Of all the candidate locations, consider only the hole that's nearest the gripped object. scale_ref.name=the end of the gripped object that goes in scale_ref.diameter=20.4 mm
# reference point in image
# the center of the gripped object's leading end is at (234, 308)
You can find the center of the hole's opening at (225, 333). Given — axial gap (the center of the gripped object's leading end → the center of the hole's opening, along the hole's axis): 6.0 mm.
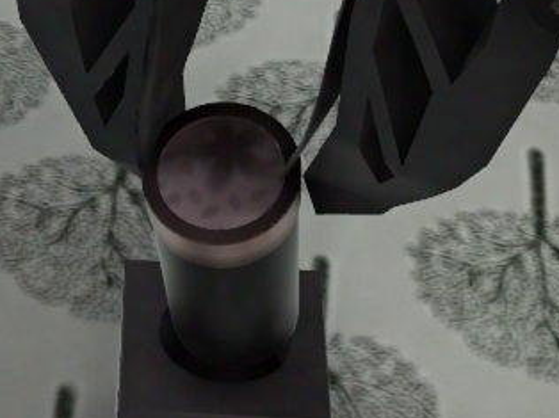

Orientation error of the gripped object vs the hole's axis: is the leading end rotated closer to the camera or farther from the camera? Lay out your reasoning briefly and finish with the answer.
If it were straight, the gripped object would be seen about 46° from end-on
It's seen about 23° from end-on
Its top leans 46 - 23 = 23° closer to the camera, so its leading end points farther from the camera
So: farther
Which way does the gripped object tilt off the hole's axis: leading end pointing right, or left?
right
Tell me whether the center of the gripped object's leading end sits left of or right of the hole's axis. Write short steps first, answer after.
Leading end at (234, 308), hole at (225, 333)
Gap along the axis ≈ 6.0 mm
Pushed straight in, it lands at (230, 334)
Its miss has a component of 5.1 px right
Scale that way ≈ 6.16 px/mm
Offset = 5.1 / 6.16 = 0.8 mm
So: right
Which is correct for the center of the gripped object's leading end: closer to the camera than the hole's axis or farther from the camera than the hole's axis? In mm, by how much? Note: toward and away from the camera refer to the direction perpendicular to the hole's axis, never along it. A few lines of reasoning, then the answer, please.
Leading end at (234, 308), hole at (225, 333)
Gap along the axis ≈ 6.0 mm
Pushed straight in, it lands at (230, 334)
Its miss has a component of 0.5 px closer to the camera
Scale that way ≈ 4.35 px/mm
Offset = 0.5 / 4.35 = 0.1 mm
So: closer, 0.1 mm
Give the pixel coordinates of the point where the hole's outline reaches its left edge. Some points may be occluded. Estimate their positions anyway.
(158, 324)
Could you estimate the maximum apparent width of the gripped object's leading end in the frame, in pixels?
128 px
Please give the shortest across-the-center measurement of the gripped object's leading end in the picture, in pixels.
117 px
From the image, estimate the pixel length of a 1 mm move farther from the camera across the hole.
4.4
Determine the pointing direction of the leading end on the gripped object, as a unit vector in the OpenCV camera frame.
[0.11, 0.32, 0.94]
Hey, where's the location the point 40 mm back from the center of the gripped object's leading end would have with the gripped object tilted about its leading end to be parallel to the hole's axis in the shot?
(264, 105)
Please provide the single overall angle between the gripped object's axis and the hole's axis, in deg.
24 degrees
